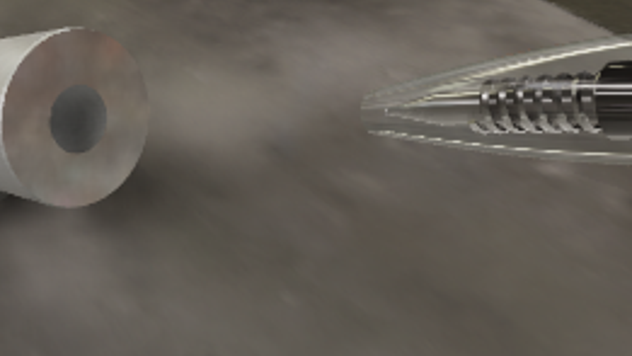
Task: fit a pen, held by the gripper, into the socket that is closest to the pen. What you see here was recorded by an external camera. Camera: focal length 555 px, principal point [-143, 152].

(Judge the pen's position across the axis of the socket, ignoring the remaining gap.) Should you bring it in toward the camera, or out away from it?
Out away from it
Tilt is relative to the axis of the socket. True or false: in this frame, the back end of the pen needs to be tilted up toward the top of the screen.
False
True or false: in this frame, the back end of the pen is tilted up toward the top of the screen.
True
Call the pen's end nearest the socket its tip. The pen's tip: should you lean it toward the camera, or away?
away
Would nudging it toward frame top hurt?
Yes
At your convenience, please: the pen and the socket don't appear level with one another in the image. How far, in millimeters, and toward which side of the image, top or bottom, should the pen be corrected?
Toward the bottom, 2.1 mm
